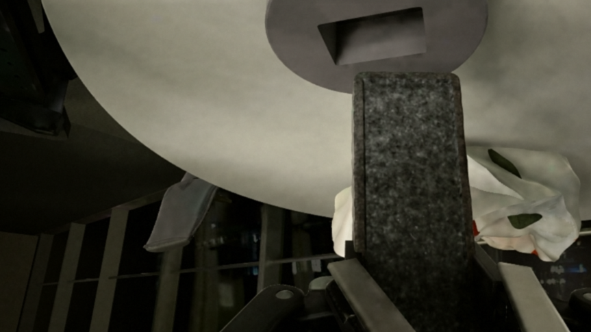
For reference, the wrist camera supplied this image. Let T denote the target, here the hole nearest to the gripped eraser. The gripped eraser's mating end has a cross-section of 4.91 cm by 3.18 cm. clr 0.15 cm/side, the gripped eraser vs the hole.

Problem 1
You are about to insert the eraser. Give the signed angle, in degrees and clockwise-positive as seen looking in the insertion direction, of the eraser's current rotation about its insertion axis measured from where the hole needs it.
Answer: +16°
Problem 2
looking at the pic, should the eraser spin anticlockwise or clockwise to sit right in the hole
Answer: anticlockwise
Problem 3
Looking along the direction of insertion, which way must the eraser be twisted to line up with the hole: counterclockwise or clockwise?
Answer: counterclockwise
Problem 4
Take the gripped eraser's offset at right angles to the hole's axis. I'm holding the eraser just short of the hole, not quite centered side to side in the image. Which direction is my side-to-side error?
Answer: Rightward.
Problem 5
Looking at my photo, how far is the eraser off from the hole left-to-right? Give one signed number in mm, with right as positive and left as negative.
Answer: +13.3 mm
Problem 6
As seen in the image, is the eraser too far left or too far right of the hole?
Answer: Too far right
